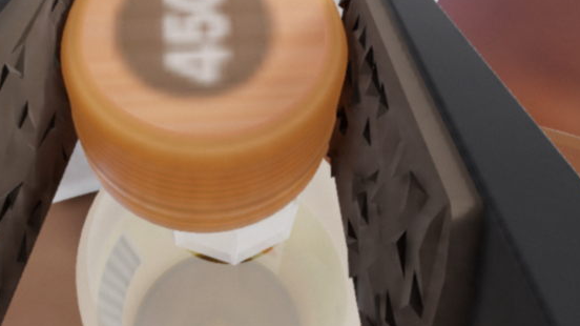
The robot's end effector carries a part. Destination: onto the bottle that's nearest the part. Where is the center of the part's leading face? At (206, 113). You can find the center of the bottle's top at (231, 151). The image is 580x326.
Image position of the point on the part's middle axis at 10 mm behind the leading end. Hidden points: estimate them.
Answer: (205, 71)
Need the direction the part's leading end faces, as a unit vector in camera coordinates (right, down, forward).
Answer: [-0.04, 0.57, 0.82]
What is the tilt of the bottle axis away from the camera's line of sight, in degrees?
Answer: 25.3 degrees
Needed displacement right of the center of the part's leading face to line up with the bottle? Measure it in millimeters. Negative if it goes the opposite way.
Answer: +4
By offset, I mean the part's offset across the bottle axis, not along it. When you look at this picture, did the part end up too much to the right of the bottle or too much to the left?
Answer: left
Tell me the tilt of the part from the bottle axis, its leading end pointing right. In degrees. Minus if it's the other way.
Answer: +0.3
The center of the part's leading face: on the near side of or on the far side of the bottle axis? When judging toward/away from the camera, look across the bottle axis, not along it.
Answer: near side
